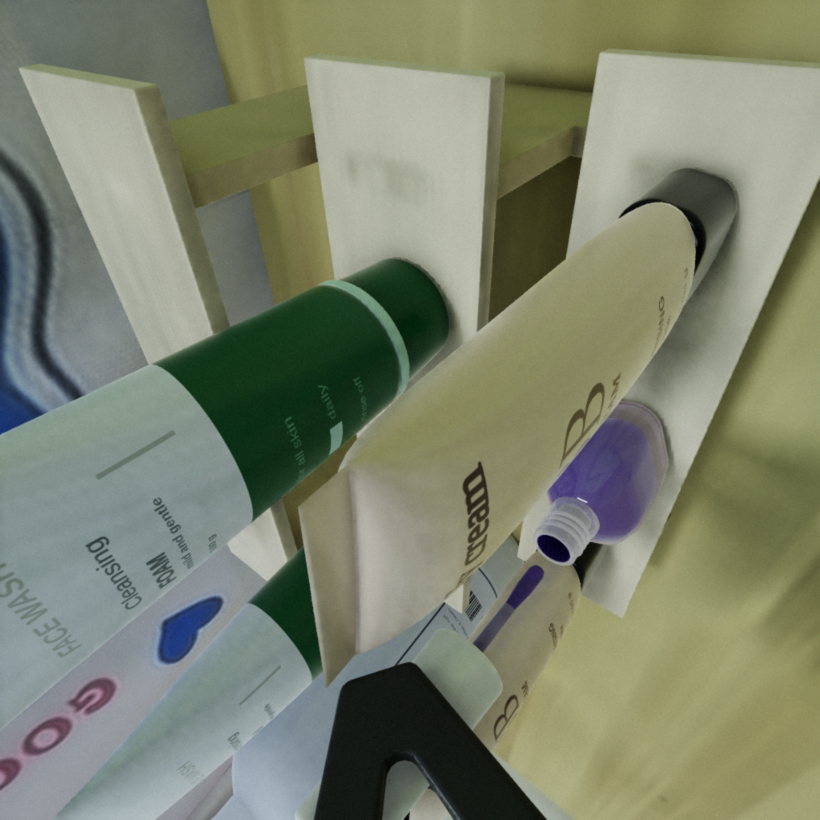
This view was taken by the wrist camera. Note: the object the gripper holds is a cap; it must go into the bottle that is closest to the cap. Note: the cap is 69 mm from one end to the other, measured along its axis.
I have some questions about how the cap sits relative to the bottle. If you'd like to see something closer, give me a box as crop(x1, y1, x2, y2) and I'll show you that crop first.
crop(410, 460, 670, 720)
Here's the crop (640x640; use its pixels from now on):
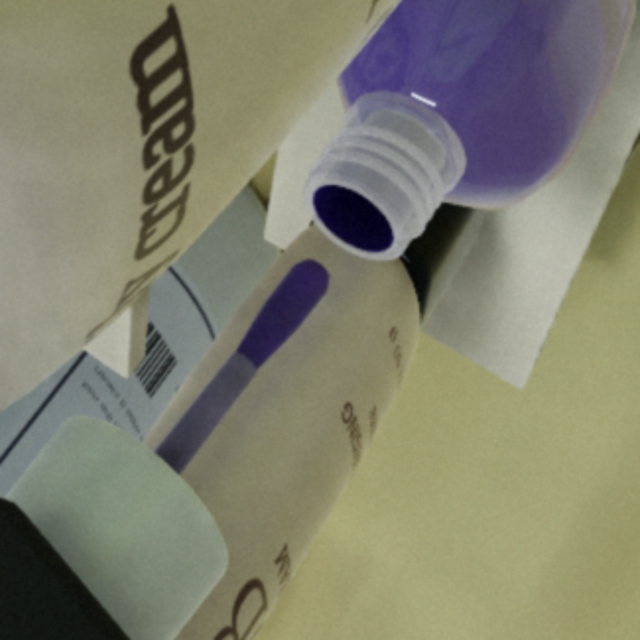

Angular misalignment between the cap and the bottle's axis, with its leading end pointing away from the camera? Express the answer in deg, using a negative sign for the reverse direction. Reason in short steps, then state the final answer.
Leading end at [316, 270]
30 mm back along its center line: [126, 515]
If it were straight, that would be at [141, 526]
The difference has a component of 1.7 px away from the camera
At about 4.31 px/mm, that's 1.7 / 4.31 = 0.4 mm
Its rear end leans asin(0.4 / 30) = 1° that way, so its leading end points towards the camera
=> -1

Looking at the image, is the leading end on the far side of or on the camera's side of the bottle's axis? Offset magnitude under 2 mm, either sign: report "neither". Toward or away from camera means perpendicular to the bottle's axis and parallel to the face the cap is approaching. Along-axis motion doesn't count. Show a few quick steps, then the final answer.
Leading end at [316, 270], bottle at [351, 219]
Gap along the axis ≈ 12.7 mm
Pushed straight in, it lands at [377, 181]
Its miss has a component of 46.3 px towards the camera
Scale that way ≈ 5.59 px/mm
Offset = 46.3 / 5.59 = 8.3 mm
=> camera's side

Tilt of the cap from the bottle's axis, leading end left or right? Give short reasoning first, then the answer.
Leading end at [316, 270]
30 mm back along its center line: [126, 515]
If it were straight, that would be at [141, 526]
The difference has a component of 18.5 px left
At about 12.87 px/mm, that's 18.5 / 12.87 = 1.4 mm
Its rear end leans asin(1.4 / 30) = 3° that way, so its leading end points right
=> right

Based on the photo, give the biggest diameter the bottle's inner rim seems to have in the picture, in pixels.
91

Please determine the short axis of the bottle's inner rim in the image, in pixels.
48

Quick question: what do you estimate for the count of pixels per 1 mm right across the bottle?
10.1

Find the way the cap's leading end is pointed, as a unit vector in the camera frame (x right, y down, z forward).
[0.66, -0.52, 0.55]

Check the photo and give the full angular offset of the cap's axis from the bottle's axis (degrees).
3
